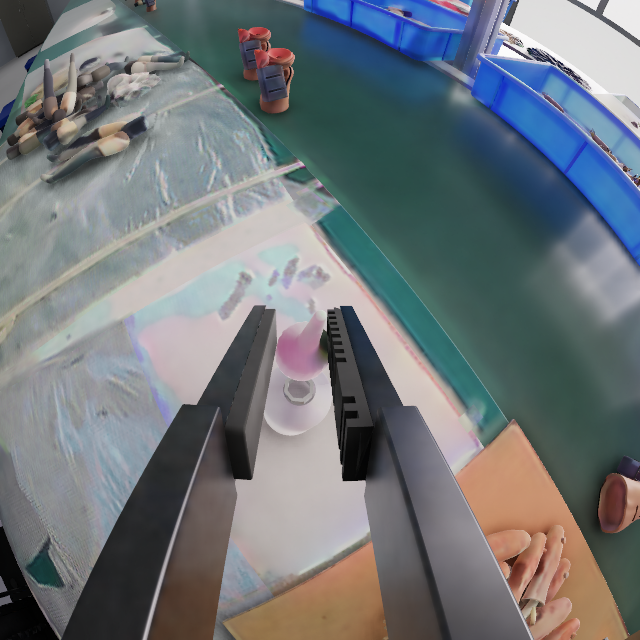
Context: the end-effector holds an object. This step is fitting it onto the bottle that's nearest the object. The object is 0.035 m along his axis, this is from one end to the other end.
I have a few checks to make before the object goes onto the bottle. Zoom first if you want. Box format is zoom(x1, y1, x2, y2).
zoom(230, 260, 400, 430)
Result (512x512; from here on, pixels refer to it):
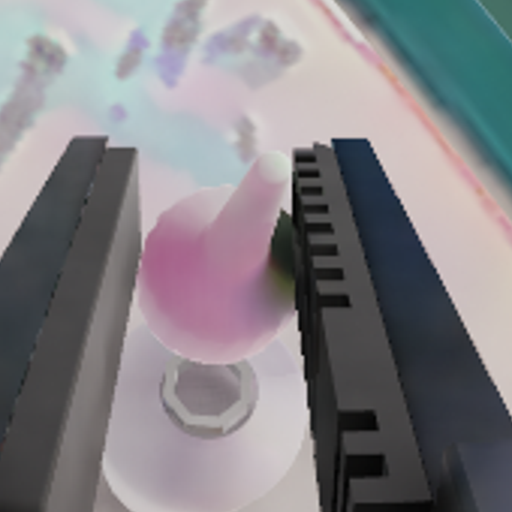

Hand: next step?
Swing the object's top 6.5 deg left and 2.4 deg up in the image, pivoting on its leading end. Move the object 0.7 mm left and 2.6 mm down in the image. Then guide it straight on.
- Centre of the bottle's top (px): x=207, y=383
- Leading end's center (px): x=213, y=288
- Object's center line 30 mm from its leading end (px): x=257, y=187
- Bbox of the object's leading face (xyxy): [135, 213, 291, 366]
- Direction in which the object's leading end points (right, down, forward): [-0.17, 0.36, 0.92]
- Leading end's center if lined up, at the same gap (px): x=205, y=312
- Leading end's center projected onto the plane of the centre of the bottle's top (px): x=213, y=365
